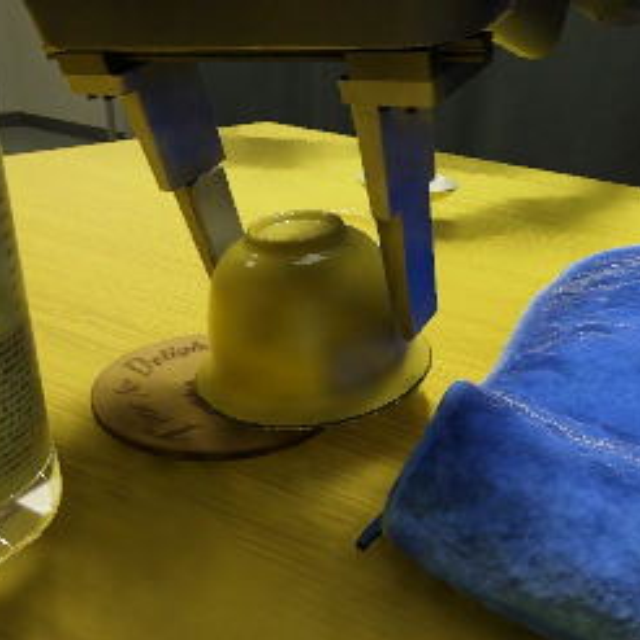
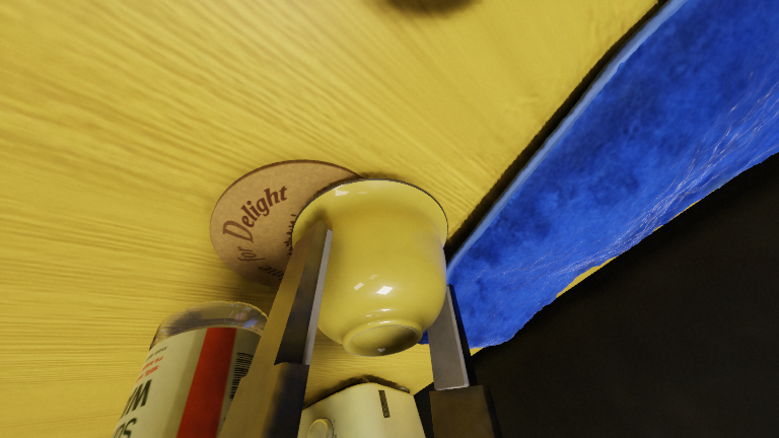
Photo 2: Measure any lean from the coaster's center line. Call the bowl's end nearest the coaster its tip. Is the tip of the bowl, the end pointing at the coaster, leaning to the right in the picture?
Yes
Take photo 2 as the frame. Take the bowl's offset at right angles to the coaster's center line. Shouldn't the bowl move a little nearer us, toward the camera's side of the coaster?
Yes
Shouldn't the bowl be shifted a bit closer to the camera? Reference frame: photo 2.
Yes
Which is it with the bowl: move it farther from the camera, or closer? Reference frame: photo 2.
Move it closer to the camera, 4.8 mm.
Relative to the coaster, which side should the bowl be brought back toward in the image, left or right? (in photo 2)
Left
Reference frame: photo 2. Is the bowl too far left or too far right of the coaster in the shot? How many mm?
Right, 34.7 mm
